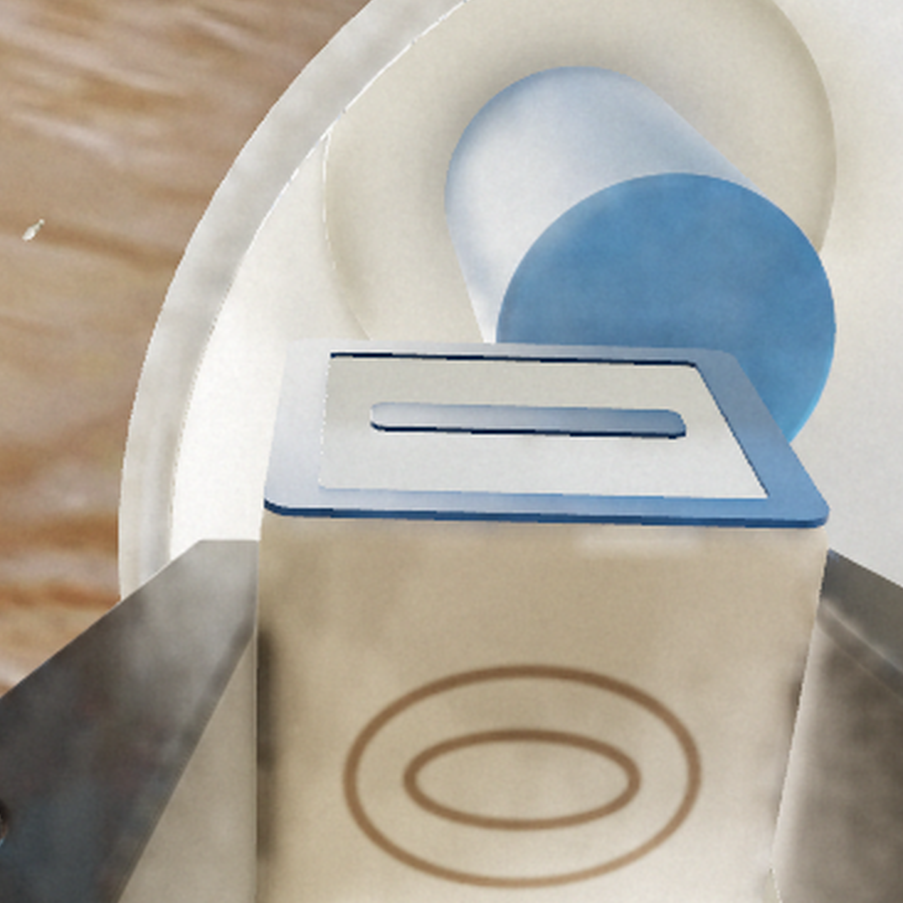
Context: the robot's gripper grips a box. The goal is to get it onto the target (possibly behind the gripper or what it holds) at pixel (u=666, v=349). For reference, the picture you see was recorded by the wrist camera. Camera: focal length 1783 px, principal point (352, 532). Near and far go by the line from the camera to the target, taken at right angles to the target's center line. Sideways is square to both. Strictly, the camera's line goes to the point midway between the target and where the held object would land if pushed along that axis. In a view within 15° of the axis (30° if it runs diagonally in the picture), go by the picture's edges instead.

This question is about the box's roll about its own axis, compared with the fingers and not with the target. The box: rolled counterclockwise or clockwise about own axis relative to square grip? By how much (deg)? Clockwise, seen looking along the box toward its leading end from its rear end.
Clockwise, 1 degree
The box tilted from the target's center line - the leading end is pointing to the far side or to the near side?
Near side
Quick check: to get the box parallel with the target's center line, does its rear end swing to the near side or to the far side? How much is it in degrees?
Near side, 3 degrees
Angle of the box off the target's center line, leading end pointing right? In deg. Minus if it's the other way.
2
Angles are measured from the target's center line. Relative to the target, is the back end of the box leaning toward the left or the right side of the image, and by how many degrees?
Toward the left side, 2 degrees
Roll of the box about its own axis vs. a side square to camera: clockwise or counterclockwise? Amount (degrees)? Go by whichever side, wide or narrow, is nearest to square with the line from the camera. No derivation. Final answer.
Clockwise, 14 degrees
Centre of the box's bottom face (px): (490, 551)
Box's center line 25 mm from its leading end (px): (528, 750)
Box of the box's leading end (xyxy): [273, 330, 730, 748]
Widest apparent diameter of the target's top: 351 px
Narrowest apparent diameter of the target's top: 324 px
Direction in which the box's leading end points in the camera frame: [-0.02, -0.44, 0.90]
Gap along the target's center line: 33 mm
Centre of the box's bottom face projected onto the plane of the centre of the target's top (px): (451, 397)
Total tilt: 3 degrees
